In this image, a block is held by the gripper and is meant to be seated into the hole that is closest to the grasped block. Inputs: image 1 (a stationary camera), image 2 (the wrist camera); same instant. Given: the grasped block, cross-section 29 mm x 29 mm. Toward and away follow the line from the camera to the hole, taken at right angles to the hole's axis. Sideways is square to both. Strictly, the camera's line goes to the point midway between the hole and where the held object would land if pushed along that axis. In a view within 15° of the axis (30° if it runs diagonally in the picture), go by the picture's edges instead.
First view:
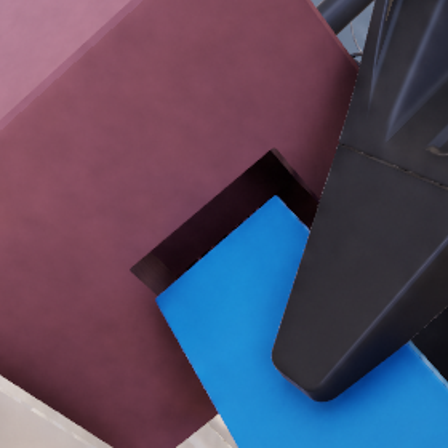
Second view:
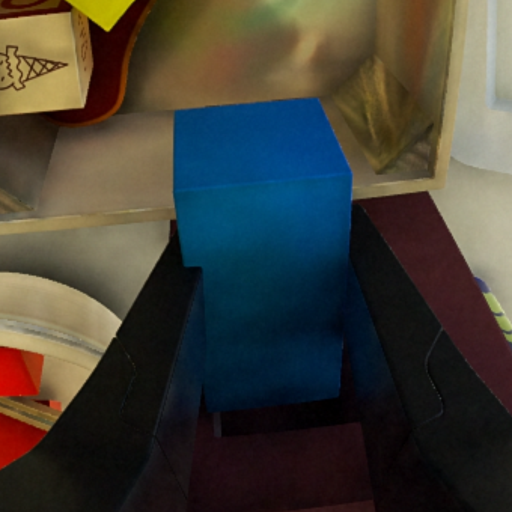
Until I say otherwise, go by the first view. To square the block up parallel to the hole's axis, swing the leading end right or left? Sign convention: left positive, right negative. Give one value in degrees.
0
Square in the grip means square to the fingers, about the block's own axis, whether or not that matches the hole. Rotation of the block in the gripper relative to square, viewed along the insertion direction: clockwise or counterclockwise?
Counterclockwise
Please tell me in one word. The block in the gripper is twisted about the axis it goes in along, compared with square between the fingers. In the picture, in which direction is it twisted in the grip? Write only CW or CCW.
CCW
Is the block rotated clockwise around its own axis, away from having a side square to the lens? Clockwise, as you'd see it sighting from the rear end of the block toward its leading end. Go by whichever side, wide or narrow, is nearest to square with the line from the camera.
No
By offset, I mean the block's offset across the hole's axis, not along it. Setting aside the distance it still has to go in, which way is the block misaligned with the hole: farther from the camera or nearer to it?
Farther
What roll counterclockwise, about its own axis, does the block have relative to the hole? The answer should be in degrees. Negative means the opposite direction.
1
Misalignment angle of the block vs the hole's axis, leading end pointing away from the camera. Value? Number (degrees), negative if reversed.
0
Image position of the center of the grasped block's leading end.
(256, 287)
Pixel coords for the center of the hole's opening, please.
(249, 260)
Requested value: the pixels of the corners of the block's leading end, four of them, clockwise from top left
(153, 298), (274, 193), (354, 276), (239, 371)
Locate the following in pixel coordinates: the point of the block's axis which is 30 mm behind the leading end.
(334, 395)
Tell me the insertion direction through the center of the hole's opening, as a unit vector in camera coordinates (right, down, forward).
[-0.23, -0.50, 0.84]
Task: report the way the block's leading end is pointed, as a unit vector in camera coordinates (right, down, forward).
[-0.23, -0.50, 0.84]
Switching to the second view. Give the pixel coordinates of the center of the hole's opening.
(283, 371)
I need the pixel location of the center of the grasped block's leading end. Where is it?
(265, 358)
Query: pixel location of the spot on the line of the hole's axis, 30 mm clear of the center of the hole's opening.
(281, 278)
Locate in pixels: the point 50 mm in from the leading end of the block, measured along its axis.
(256, 179)
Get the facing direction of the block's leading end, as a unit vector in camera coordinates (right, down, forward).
[0.04, 0.86, 0.51]
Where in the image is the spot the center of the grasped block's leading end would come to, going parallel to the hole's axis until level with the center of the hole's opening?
(266, 365)
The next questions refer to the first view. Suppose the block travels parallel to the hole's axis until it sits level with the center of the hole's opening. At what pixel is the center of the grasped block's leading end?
(250, 279)
